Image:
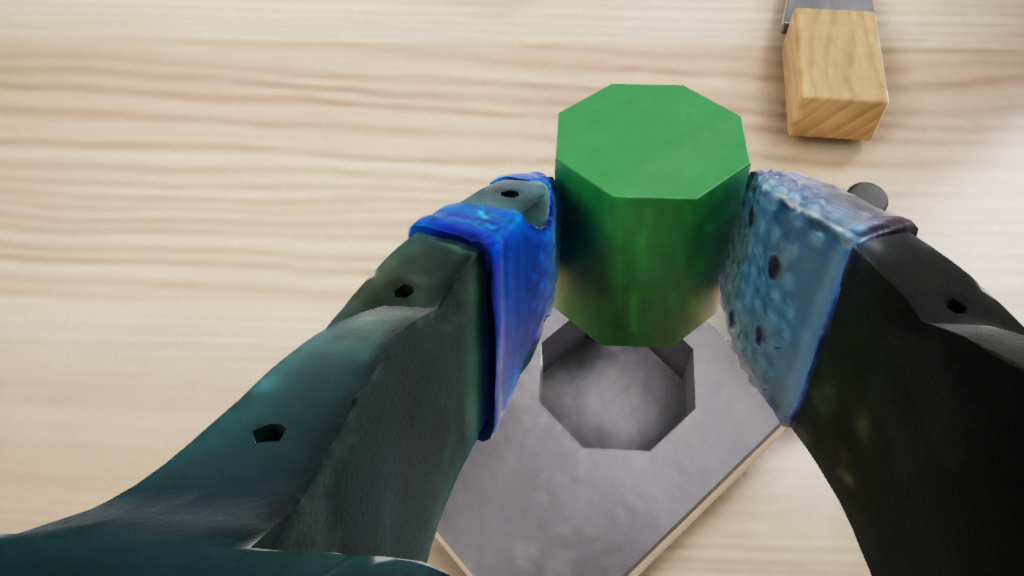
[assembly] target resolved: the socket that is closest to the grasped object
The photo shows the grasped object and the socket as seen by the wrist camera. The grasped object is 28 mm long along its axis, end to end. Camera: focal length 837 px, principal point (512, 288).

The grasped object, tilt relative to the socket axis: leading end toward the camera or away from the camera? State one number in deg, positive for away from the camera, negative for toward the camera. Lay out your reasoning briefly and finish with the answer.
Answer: If it were straight, the grasped object would be seen about 29° from end-on
It's seen about 44° from end-on
Its back end leans 44 - 29 = 15° away from the camera, so its leading end points toward the camera
So: -15

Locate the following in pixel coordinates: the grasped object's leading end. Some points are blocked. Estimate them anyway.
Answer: (633, 286)

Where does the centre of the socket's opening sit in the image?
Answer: (616, 374)

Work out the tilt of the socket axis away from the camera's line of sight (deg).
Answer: 23°

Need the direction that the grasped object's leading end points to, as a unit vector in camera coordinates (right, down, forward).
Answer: [0.03, 0.68, 0.73]

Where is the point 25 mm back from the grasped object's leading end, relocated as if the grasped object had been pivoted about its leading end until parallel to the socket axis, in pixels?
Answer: (649, 192)

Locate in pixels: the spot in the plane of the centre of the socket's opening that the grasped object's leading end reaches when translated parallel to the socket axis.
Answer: (617, 374)
